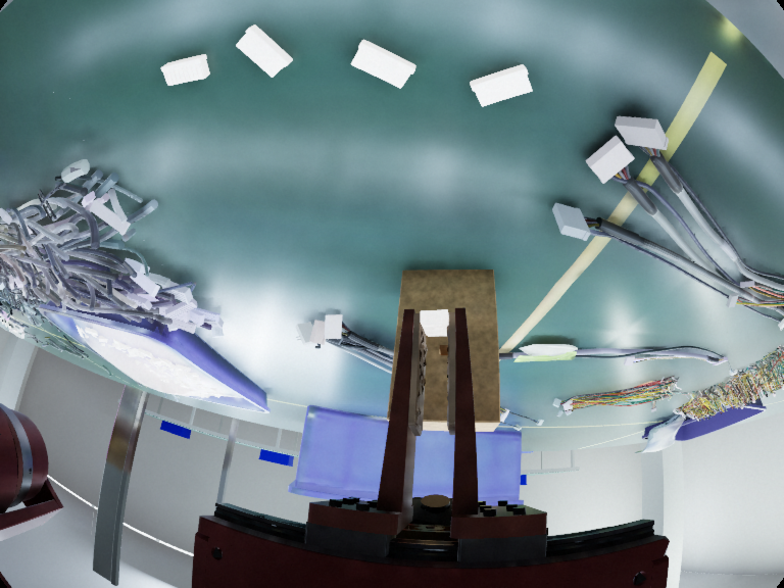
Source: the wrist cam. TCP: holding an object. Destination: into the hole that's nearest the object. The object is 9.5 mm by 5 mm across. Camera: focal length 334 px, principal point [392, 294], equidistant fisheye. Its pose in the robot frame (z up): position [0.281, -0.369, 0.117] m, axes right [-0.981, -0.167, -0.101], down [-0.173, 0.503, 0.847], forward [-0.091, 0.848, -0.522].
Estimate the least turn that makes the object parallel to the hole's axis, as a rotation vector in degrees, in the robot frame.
[12, 4, -1]

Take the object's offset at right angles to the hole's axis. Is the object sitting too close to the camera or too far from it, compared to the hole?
Too close

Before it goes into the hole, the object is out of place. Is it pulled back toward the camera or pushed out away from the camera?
Pulled back

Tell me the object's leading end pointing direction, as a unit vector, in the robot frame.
[-0.33, 0.92, -0.22]

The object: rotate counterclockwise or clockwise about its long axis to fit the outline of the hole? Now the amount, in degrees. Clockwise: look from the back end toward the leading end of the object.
clockwise, 3°

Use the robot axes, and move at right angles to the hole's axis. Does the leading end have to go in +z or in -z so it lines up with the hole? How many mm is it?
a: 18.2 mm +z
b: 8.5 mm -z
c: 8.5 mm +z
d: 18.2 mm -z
b

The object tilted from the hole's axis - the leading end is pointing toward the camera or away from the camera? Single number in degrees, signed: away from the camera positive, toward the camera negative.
+13

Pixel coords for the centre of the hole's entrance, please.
[449, 350]

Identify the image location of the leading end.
[437, 330]

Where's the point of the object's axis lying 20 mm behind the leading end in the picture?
[434, 317]

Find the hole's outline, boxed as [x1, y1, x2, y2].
[439, 345, 459, 355]

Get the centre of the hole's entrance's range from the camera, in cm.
17.2 cm

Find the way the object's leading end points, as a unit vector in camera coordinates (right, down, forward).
[0.19, 0.33, 0.93]

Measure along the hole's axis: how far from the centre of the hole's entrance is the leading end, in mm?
40.7 mm

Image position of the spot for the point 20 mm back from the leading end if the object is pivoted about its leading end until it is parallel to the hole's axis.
[435, 304]

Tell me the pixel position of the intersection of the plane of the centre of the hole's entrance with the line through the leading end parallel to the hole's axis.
[441, 365]
